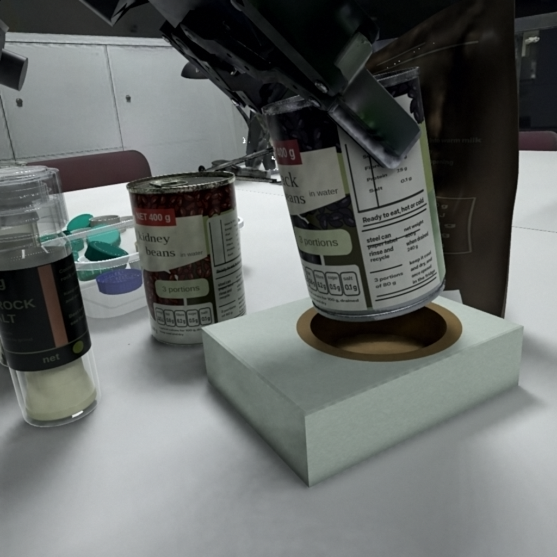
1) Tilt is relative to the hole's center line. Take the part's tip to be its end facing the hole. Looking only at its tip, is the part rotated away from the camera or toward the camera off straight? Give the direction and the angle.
Away from the camera, 4°
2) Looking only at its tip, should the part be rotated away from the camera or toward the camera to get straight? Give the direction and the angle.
Toward the camera, 4°
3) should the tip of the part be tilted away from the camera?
no
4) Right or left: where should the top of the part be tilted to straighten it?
right
